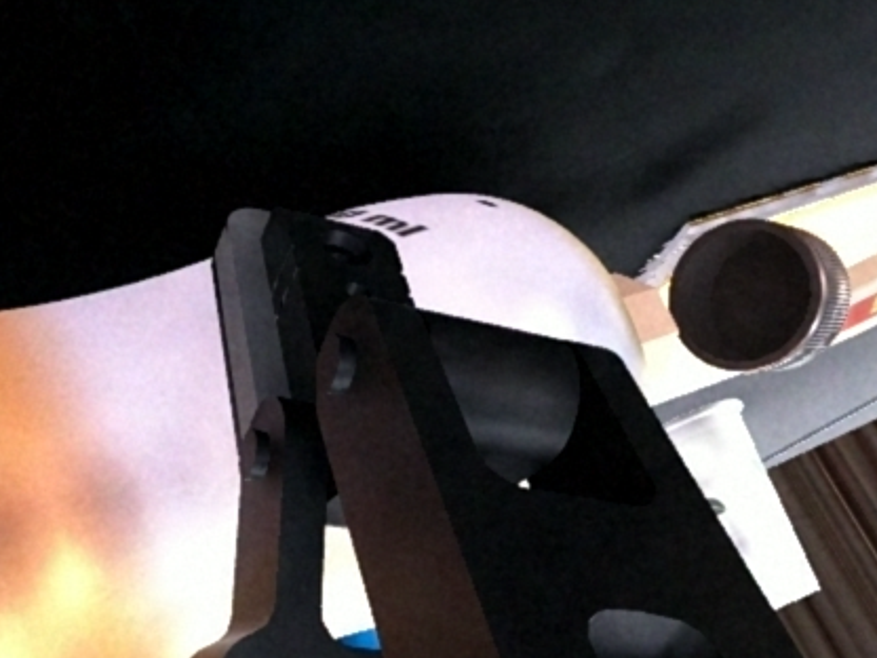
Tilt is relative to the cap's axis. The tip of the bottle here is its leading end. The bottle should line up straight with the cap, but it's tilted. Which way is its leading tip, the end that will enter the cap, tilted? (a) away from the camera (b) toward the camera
b

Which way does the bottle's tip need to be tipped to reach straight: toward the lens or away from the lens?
Away from the lens, by 4°.

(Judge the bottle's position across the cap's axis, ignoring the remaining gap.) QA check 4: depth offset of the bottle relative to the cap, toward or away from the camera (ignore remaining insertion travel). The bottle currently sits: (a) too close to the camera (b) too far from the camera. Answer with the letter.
b

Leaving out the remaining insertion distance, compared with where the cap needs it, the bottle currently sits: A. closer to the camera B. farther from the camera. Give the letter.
B

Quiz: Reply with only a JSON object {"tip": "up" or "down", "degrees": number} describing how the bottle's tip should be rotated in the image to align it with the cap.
{"tip": "down", "degrees": 12}

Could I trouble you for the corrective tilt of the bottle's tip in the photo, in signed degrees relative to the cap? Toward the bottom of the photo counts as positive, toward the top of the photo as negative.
+12°

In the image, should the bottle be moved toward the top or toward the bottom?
Top

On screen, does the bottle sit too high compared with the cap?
No
